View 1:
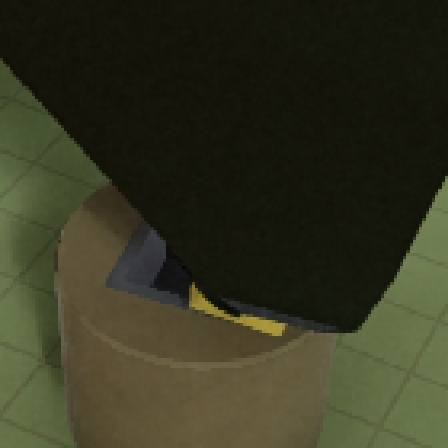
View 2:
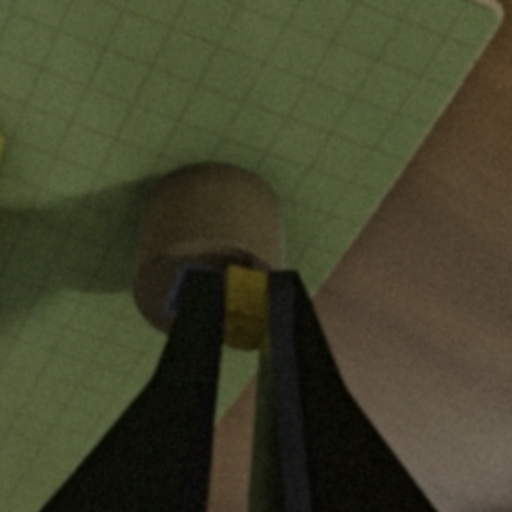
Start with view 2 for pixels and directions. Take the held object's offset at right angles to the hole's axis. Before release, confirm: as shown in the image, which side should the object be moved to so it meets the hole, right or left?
Left

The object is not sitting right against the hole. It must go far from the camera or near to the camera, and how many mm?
Far from the camera, by 4.6 mm.

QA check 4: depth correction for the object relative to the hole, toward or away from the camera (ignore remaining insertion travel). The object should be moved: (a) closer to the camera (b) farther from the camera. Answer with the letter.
b
